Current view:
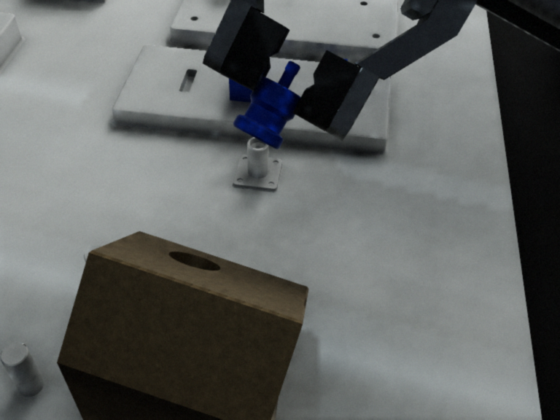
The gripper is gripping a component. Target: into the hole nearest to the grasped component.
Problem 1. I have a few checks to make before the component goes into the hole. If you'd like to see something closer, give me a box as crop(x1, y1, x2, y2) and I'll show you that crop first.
crop(130, 40, 450, 360)
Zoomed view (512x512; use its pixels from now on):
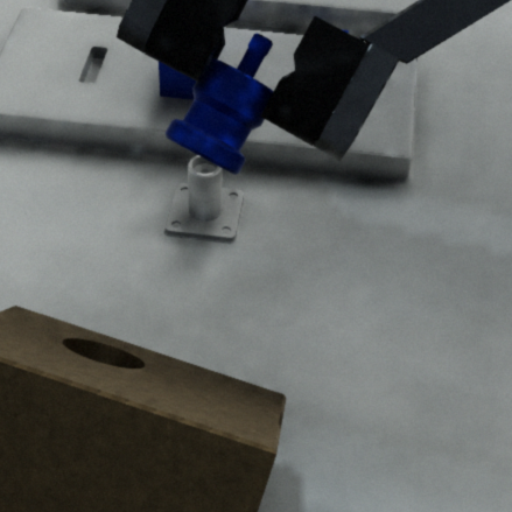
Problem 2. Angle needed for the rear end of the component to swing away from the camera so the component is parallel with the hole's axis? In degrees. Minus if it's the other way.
0
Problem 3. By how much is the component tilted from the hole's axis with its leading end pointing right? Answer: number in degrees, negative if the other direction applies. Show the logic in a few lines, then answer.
Leading end at (200, 156)
20 mm back along its center line: (259, 46)
If it were straight, that would be at (237, 36)
The difference has a component of 23.5 px right
At about 6.22 px/mm, that's 23.5 / 6.22 = 3.8 mm
Its rear end leans asin(3.8 / 20) = 11° that way, so its leading end points left
Answer: -11
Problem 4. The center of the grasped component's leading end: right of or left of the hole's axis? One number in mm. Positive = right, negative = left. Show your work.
Leading end at (200, 156), hole at (103, 353)
Gap along the axis ≈ 36.0 mm
Pushed straight in, it lands at (135, 363)
Its miss has a component of 33.5 px right
Scale that way ≈ 6.03 px/mm
Offset = 33.5 / 6.03 = 5.6 mm
Answer: +5.6
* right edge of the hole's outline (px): (145, 365)
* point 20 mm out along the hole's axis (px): (139, 239)
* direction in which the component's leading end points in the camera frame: [-0.48, 0.87, 0.08]
